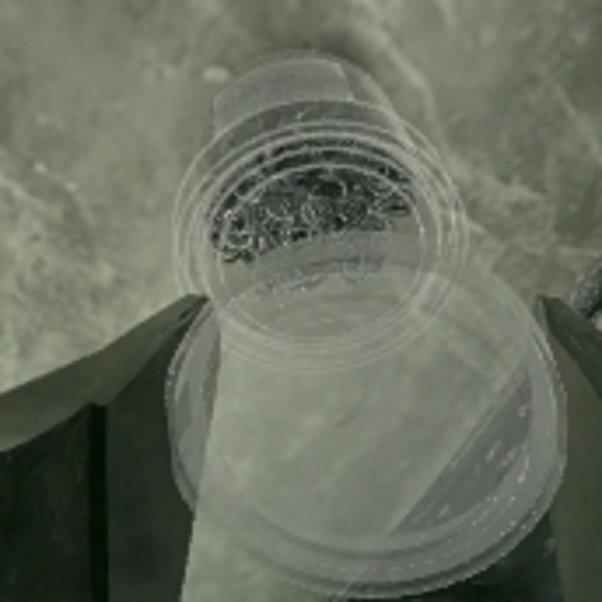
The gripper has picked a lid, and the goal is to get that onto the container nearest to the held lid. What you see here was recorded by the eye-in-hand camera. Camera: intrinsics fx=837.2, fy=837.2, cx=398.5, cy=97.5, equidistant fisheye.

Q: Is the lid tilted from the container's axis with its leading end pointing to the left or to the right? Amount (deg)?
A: right, 10°
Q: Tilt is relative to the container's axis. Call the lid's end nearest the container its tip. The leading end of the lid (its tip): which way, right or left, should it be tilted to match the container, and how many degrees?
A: Left, 10°
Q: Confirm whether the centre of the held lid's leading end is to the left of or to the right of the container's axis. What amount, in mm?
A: right, 1 mm
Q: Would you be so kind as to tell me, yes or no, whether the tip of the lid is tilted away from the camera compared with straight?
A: Yes
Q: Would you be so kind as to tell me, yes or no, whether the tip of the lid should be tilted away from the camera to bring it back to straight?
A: No
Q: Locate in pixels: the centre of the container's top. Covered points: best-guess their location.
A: (323, 259)
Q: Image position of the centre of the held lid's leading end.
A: (366, 409)
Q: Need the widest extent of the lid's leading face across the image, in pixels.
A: 377 px
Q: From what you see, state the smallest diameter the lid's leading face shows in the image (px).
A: 322 px
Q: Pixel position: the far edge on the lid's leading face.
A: (398, 552)
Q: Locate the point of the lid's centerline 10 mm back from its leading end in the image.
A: (363, 443)
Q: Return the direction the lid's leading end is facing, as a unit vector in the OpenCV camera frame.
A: [0.02, -0.15, 0.99]
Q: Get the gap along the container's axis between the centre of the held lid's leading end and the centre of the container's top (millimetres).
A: 44 mm
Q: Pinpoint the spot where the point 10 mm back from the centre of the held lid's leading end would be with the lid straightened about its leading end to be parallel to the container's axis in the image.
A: (379, 454)
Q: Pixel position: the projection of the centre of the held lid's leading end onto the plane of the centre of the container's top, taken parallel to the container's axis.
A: (326, 259)
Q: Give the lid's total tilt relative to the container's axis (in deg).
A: 19°
